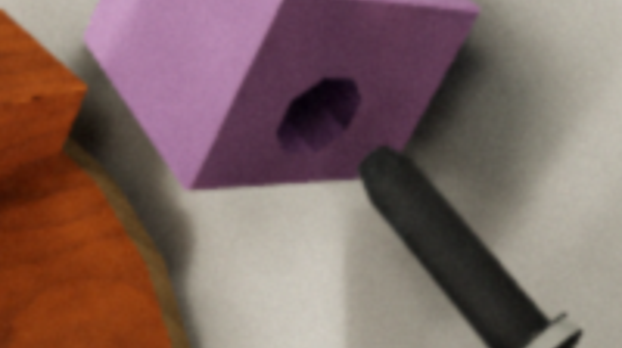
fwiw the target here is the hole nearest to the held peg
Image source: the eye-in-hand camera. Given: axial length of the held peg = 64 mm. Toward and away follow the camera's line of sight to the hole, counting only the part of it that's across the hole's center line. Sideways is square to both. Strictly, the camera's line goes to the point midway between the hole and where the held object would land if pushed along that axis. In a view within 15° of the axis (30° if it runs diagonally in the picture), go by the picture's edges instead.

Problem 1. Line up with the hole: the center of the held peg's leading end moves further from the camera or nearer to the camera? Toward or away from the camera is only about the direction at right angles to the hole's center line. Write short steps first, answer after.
Leading end at [372, 157], hole at [319, 116]
Gap along the axis ≈ 11.3 mm
Pushed straight in, it lands at [324, 102]
Its miss has a component of 7.7 px nearer to the camera
Scale that way ≈ 4.46 px/mm
Offset = 7.7 / 4.46 = 1.7 mm
Answer: further

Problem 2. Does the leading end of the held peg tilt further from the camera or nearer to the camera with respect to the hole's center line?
nearer

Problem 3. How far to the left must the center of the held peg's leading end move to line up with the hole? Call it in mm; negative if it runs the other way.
1.6
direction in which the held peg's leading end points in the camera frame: [-0.62, -0.66, 0.43]
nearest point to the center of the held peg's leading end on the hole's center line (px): [367, 172]
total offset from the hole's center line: 2.4 mm
